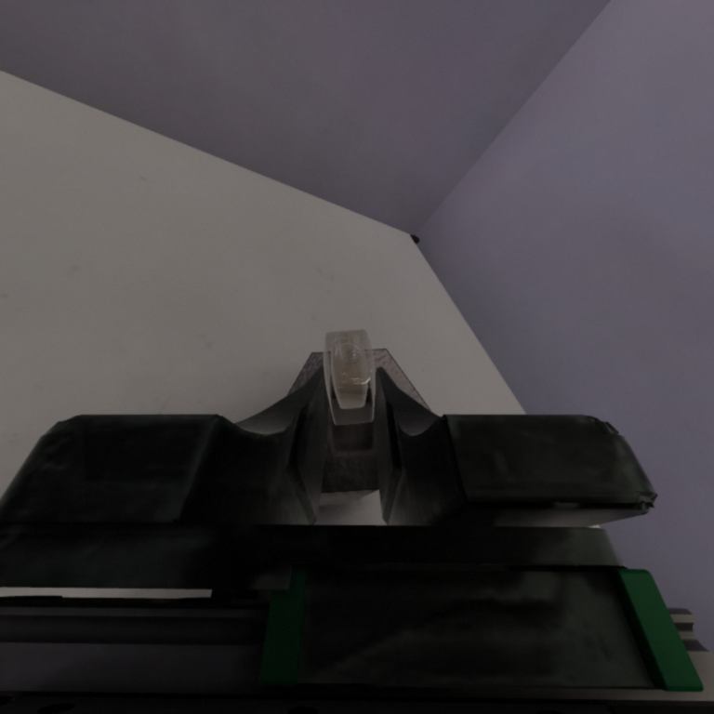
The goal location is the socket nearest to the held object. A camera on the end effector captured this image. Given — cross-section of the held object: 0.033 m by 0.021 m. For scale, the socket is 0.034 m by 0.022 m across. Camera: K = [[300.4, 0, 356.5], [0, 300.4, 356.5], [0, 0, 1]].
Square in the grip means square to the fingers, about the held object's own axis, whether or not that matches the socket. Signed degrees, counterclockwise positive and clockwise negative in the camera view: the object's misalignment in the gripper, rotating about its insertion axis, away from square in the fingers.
6°
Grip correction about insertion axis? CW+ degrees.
+6°
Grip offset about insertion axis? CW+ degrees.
-6°
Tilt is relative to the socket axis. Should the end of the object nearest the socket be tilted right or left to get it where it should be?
left
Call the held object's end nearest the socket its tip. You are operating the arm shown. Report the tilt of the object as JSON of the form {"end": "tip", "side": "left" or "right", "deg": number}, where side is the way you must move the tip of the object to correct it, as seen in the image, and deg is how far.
{"end": "tip", "side": "left", "deg": 2}
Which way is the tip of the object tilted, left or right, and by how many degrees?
Right, 2 degrees
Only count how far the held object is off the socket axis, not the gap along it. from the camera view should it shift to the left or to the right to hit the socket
to the right
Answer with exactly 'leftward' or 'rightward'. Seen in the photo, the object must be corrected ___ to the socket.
rightward
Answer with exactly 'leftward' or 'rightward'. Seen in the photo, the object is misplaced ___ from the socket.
leftward
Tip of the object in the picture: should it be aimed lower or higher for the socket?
higher
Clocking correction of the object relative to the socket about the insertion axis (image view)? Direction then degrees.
CW 2 deg
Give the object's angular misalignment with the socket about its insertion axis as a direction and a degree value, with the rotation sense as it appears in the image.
anticlockwise 2 deg
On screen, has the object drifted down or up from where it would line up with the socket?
Up
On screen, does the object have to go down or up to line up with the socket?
Down
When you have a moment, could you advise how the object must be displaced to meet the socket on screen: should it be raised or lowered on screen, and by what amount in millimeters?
Lowered, 10.5 mm
